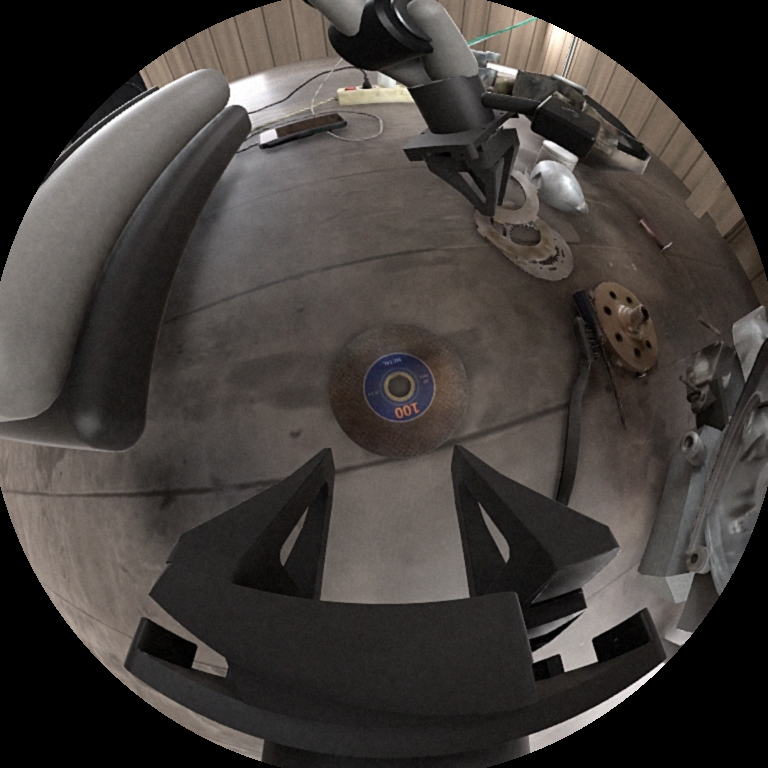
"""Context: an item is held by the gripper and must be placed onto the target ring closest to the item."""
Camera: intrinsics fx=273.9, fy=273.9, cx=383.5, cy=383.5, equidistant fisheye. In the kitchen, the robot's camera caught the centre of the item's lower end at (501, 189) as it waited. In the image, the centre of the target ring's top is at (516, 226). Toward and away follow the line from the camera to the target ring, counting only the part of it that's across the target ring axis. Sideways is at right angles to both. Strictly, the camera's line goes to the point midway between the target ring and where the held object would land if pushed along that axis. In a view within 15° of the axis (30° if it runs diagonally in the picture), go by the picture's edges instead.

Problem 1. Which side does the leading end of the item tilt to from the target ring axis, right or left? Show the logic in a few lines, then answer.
Leading end at (501, 189)
10 mm back along its center line: (505, 184)
If it were straight, that would be at (503, 182)
The difference has a component of 2.0 px right
At about 0.93 px/mm, that's 2.0 / 0.93 = 2.2 mm
Its upper end leans asin(2.2 / 10) = 13° that way, so its leading end points left
Answer: Left
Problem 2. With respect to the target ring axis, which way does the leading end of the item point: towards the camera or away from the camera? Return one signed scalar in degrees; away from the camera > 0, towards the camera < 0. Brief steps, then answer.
If it were straight, the item would be seen about 62° from end-on
It's seen about 47° from end-on
Its upper end leans 62 - 47 = 15° towards the camera, so its leading end points away from the camera
Answer: 15
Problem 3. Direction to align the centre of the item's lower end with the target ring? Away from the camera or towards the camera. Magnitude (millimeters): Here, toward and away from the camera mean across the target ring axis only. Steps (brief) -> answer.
Leading end at (501, 189), target ring at (516, 226)
Gap along the axis ≈ 21.6 mm
Pushed straight on, it lands at (496, 203)
Its miss has a component of 12.8 px away from the camera
Scale that way ≈ 0.44 px/mm
Offset = 12.8 / 0.44 = 29.1 mm
Answer: Towards, 29.1 mm
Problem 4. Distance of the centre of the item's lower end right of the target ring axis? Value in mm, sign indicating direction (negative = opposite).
-31.0
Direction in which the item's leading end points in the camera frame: [-0.05, -0.05, 1.00]
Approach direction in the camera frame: [0.02, 0.28, 0.96]
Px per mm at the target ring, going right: 0.9
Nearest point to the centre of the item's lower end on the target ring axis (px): (523, 212)
